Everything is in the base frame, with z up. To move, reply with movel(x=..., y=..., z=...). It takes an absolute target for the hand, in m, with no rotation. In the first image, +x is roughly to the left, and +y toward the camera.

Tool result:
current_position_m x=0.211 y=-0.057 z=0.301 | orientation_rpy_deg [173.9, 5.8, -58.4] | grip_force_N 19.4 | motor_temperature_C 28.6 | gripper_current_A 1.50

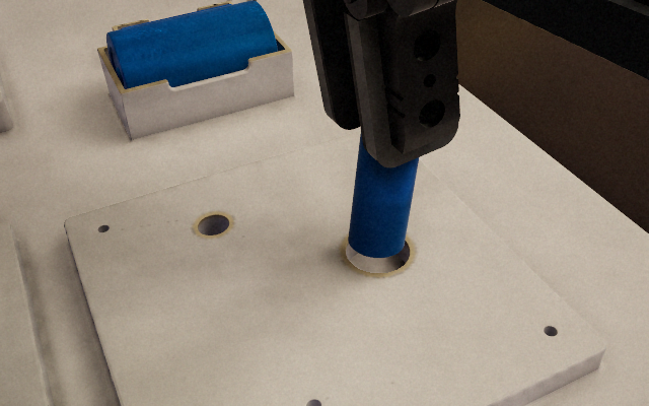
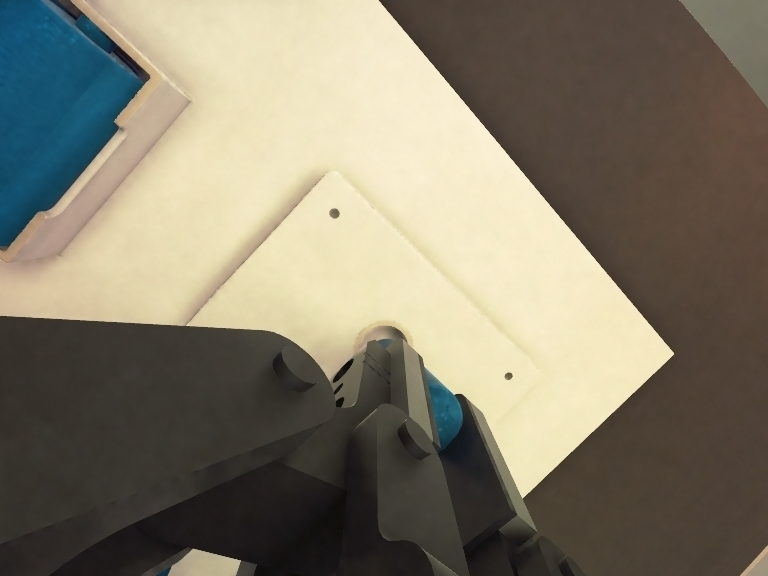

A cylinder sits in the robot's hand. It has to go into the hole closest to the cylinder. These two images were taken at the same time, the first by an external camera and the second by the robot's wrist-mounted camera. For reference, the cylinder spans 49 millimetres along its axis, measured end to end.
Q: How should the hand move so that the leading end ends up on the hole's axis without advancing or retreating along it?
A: movel(x=0.211, y=-0.059, z=0.301)
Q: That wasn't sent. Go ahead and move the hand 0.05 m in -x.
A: movel(x=0.161, y=-0.057, z=0.301)
